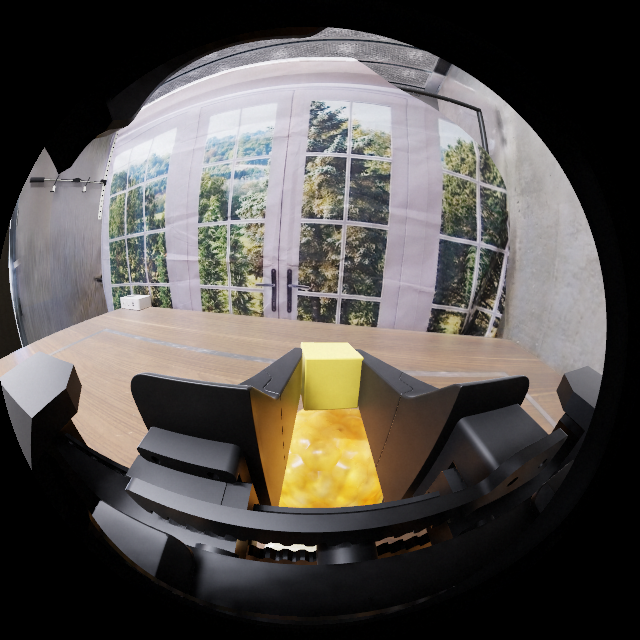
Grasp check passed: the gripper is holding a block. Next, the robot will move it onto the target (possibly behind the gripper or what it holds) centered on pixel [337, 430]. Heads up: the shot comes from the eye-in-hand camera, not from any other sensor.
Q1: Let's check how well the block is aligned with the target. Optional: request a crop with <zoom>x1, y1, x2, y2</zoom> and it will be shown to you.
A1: <zoom>270, 320, 410, 460</zoom>
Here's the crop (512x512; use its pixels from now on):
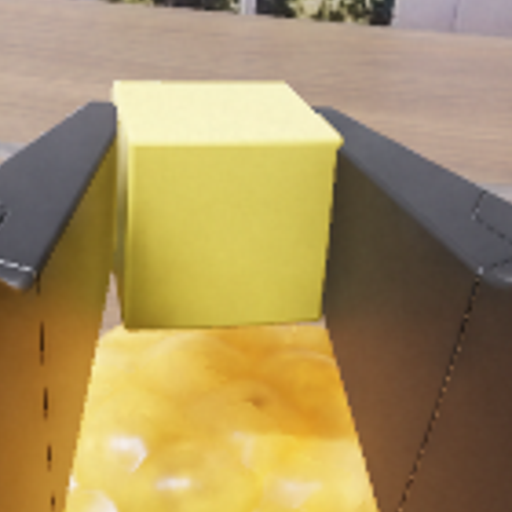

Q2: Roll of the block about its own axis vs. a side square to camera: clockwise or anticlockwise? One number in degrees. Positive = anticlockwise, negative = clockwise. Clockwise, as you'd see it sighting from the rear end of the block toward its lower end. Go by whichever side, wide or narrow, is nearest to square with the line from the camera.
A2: 12

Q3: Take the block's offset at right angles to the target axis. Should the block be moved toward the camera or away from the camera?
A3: toward the camera

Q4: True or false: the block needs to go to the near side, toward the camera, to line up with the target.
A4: True

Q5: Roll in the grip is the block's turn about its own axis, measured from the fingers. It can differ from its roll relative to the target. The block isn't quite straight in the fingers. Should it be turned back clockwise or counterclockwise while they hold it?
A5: It should be turned back clockwise, 6 degrees.

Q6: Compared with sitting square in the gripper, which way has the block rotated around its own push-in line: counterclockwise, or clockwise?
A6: It has rotated counterclockwise, by 6 degrees.

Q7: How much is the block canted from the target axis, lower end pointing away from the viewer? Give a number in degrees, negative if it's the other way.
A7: -7

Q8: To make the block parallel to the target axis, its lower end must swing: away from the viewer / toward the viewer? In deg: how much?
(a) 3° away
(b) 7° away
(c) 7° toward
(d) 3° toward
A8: b
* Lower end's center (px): [207, 282]
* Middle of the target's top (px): [246, 404]
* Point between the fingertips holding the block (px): [196, 141]
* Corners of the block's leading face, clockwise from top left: [108, 243], [273, 239], [322, 323], [123, 334]
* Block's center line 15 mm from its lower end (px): [214, 179]
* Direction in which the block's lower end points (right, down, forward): [-0.05, 0.99, 0.16]
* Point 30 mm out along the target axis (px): [269, 233]
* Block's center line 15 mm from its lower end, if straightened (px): [215, 186]
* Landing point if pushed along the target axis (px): [197, 384]
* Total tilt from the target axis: 8°
